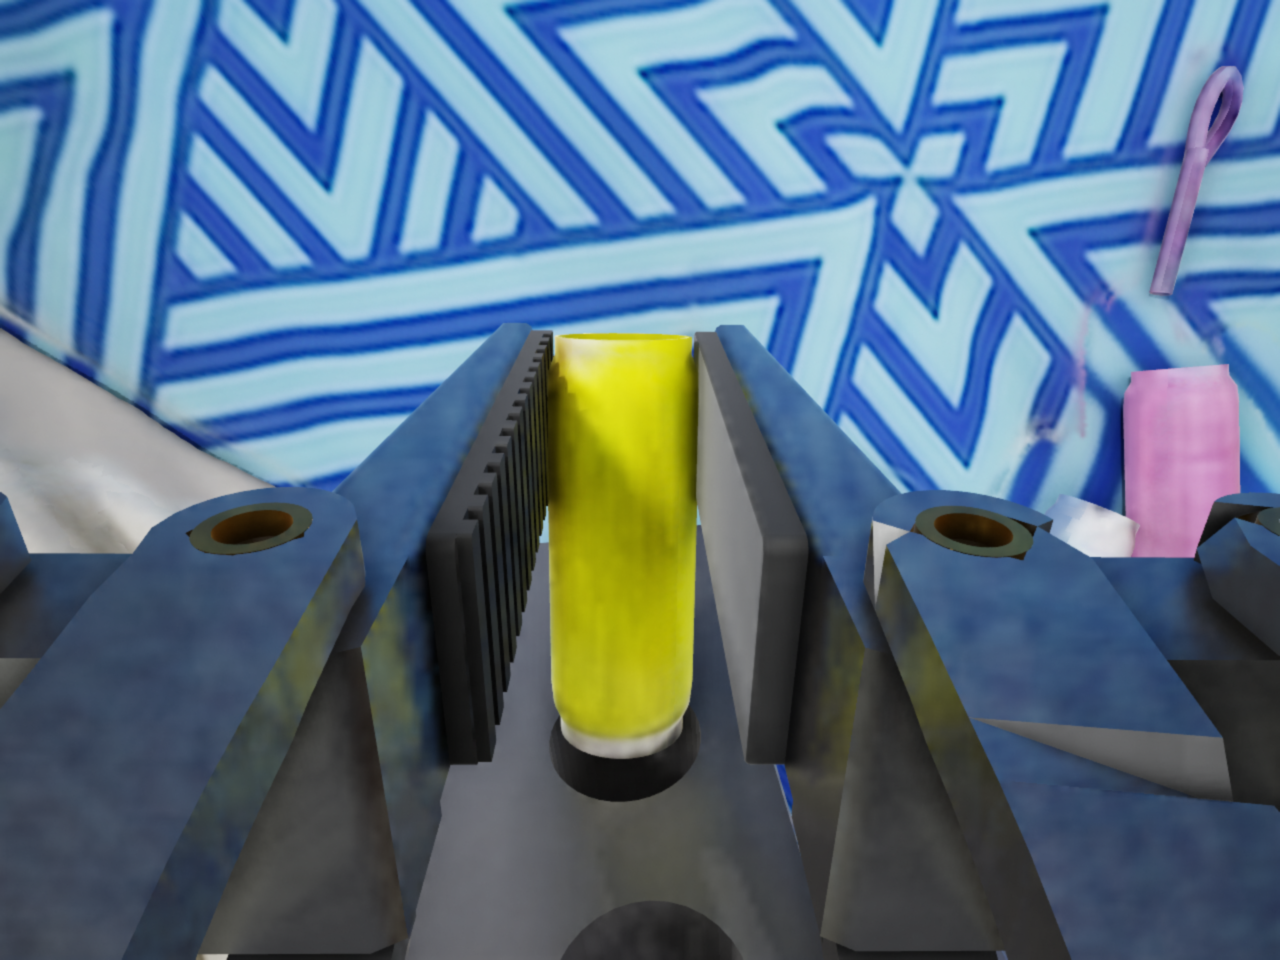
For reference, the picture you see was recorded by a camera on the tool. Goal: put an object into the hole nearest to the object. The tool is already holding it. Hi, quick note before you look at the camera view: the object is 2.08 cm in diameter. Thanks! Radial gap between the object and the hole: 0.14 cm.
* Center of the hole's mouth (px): (624, 736)
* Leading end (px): (621, 723)
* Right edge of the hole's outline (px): (699, 725)
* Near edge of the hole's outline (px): (632, 800)
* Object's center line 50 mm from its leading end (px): (623, 390)
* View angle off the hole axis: 42 degrees
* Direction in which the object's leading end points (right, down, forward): [-0.01, 0.97, 0.23]
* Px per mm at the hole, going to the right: 6.4
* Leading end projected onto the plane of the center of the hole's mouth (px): (624, 746)
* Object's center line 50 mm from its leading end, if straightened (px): (584, 424)
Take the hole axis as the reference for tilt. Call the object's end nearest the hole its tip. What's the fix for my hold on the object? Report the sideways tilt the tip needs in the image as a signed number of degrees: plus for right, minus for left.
7°
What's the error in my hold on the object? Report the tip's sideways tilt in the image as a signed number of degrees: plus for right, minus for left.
-7°
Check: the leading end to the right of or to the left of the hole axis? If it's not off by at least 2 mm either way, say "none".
none
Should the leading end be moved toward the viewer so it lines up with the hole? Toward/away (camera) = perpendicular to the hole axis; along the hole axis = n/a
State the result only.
No
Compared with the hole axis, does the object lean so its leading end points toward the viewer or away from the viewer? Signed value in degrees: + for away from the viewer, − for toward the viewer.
-16
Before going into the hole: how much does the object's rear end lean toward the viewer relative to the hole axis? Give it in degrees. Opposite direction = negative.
-16
